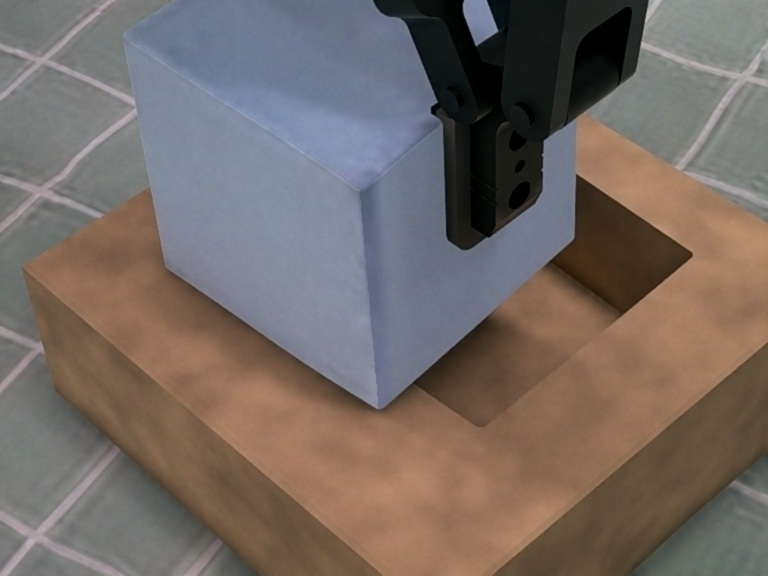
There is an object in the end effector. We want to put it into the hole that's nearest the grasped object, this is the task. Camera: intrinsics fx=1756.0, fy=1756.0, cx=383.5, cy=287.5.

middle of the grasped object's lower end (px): (375,251)
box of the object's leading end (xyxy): [163, 112, 585, 416]
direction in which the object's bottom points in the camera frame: [0.06, 0.68, 0.73]
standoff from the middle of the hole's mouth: 1 mm
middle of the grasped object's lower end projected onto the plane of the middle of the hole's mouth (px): (375,254)
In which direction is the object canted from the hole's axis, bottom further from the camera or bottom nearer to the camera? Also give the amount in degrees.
1° further
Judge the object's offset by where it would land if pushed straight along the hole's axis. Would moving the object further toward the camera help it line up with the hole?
Yes
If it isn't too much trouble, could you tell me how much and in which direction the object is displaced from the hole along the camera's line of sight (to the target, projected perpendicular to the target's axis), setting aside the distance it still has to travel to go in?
1 mm away from the camera
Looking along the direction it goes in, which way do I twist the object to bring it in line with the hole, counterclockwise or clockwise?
Twist it 3° clockwise.
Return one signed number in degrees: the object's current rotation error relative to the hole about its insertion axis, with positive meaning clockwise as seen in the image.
-3
